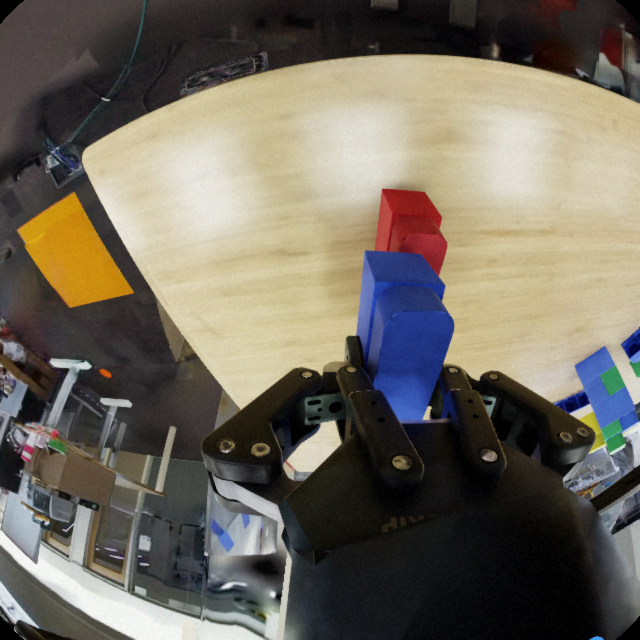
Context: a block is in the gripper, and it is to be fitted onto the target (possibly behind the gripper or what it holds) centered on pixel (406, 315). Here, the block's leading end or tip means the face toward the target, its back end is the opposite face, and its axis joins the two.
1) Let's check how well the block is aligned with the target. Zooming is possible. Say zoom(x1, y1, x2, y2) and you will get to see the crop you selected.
zoom(210, 140, 570, 500)
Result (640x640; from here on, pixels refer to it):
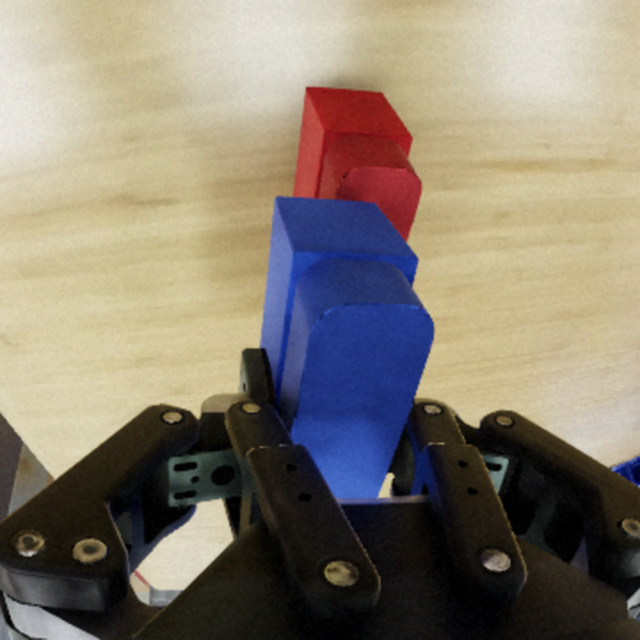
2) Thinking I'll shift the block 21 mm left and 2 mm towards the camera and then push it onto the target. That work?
No. That move goes the wrong way. Swing the block's back end 4 degrees left and 14 degrees away from the camera, pivoting on its leading end. Move the block 21 mm right and 2 mm towards the camera. Then push it straight on.
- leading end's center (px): (300,371)
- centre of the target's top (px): (348,312)
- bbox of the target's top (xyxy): [289, 165, 429, 406]
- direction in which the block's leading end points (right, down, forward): [0.02, -0.53, 0.85]
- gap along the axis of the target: 21 mm
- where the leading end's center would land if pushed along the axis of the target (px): (294,327)
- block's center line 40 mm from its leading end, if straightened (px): (313,473)
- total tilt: 15 degrees
